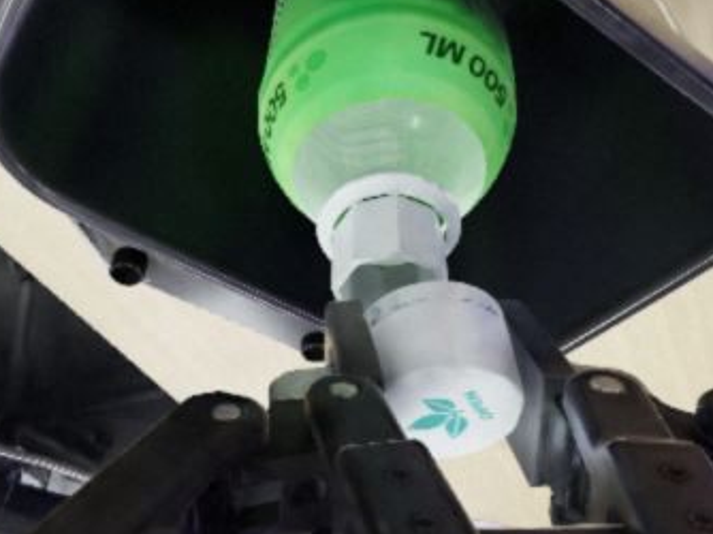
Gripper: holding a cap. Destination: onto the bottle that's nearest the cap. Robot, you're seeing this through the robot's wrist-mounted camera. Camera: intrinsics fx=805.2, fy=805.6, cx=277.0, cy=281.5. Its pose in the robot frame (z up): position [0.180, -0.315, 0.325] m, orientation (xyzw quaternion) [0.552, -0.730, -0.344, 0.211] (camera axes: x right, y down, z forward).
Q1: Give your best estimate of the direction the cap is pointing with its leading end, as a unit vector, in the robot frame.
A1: [0.00, 0.09, -1.00]

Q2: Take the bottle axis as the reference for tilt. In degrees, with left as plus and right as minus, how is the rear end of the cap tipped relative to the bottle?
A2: -5.3°

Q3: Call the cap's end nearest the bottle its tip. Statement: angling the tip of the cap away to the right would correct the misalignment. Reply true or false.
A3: true

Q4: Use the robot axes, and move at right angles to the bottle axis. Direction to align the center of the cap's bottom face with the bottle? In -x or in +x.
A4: +x

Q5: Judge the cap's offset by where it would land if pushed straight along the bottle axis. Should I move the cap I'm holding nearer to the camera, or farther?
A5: I should move it nearer.

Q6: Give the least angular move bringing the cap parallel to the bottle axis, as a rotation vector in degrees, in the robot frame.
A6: [-5, 0, 0]

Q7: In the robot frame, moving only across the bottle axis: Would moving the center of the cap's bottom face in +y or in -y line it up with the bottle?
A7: +y

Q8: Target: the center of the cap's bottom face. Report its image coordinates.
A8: [428, 331]

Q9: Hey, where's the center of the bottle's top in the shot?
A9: [390, 293]

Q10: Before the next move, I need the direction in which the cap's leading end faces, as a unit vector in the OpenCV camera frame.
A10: [-0.02, -0.71, 0.70]

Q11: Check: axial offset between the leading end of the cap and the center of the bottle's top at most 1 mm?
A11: no

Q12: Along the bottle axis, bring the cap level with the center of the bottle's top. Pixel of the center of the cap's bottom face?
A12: [425, 297]

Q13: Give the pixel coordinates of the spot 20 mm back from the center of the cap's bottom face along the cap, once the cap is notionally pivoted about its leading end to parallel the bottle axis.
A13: [434, 415]
